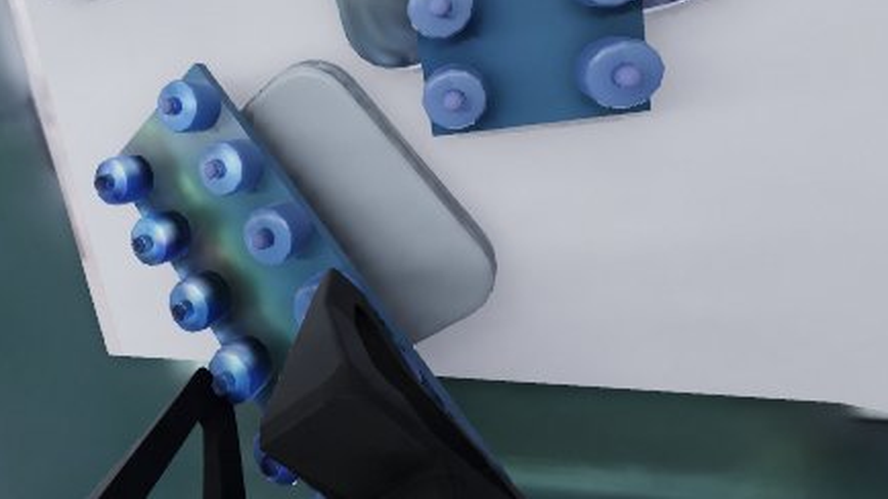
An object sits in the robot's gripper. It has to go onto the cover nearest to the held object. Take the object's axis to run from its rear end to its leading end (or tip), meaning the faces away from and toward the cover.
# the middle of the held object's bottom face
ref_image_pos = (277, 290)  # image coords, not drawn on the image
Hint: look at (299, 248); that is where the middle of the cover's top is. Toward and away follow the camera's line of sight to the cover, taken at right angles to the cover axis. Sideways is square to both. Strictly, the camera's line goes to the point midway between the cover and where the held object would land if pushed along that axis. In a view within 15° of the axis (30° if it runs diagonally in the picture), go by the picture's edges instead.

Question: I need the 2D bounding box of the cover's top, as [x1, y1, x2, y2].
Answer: [130, 45, 517, 412]

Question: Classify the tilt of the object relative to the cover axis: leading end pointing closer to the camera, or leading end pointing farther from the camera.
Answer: farther

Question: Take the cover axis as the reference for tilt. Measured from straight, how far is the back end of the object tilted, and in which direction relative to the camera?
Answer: 4.0°, toward the camera

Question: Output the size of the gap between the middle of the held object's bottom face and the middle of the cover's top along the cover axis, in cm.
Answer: 2.45

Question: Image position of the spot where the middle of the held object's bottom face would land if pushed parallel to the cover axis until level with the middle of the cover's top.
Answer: (298, 258)

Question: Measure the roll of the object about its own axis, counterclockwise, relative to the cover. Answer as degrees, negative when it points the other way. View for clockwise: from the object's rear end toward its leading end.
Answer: 3.1

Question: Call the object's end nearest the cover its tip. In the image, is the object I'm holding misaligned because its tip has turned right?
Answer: Yes

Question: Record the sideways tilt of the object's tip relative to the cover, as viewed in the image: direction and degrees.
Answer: Right, 13.1°

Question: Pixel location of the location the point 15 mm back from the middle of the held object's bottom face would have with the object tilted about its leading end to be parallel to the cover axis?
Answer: (261, 313)

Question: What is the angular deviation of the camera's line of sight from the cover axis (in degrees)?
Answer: 32.4

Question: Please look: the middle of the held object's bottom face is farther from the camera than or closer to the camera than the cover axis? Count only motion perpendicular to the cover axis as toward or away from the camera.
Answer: farther

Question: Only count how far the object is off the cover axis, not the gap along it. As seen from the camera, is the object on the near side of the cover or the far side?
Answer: far

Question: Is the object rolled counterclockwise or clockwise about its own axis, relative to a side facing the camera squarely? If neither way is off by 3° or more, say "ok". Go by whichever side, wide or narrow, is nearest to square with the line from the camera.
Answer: counterclockwise

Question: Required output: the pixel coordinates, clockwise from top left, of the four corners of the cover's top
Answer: (130, 214), (308, 45), (517, 292), (291, 412)

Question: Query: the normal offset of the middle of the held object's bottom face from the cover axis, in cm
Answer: 0.48
